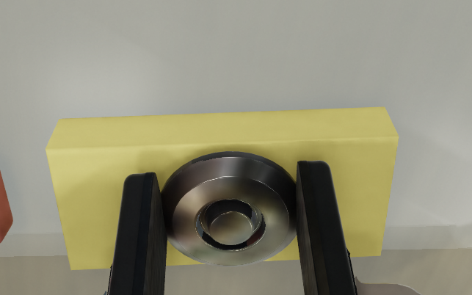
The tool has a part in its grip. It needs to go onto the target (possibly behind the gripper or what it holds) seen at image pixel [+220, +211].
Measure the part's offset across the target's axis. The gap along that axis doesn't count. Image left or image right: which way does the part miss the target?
Image right

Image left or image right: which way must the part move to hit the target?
Image left

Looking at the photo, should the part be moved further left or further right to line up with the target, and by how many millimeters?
Further left, 2.3 mm

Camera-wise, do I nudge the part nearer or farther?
farther
